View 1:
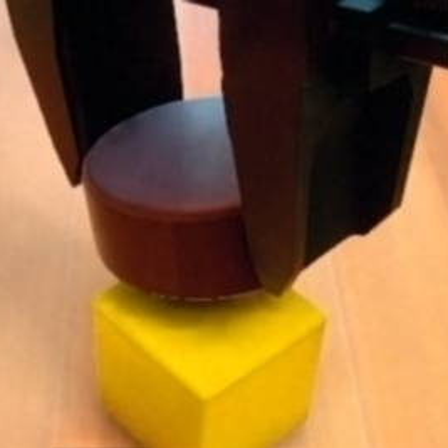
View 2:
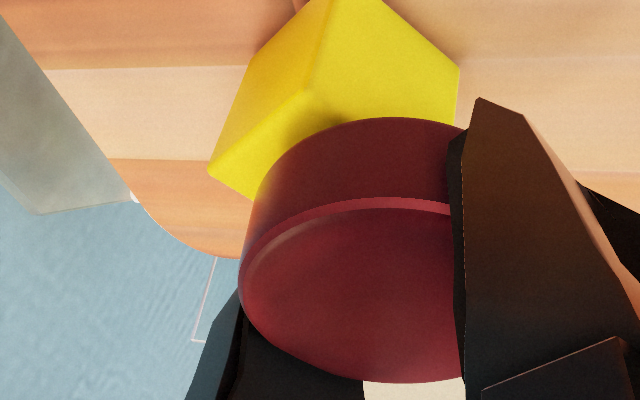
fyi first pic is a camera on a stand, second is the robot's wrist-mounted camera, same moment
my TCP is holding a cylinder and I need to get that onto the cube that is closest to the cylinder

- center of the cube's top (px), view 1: [208, 304]
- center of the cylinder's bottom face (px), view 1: [215, 232]
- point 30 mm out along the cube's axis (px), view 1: [216, 160]
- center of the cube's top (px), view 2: [319, 183]
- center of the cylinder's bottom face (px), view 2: [391, 221]
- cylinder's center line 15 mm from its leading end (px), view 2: [390, 302]
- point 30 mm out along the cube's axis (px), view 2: [273, 358]
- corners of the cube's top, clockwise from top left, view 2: [201, 172], [303, 90], [448, 195], [330, 250]
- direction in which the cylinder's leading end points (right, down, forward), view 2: [0.10, -0.71, 0.69]
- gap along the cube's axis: 5.5 mm
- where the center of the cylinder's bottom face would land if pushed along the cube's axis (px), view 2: [396, 192]
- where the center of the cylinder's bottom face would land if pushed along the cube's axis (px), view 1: [213, 256]
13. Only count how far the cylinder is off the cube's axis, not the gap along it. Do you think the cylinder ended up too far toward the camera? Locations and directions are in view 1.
No
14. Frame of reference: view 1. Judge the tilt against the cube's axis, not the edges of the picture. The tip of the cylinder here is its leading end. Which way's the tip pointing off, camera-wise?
Toward the camera.
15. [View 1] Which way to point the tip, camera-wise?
Away from the camera.
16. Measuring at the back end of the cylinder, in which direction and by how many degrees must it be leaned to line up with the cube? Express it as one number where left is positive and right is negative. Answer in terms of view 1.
-8°
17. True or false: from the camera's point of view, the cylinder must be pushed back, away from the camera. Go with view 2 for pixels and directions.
True
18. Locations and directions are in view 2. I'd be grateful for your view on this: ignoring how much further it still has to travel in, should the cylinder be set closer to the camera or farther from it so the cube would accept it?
farther
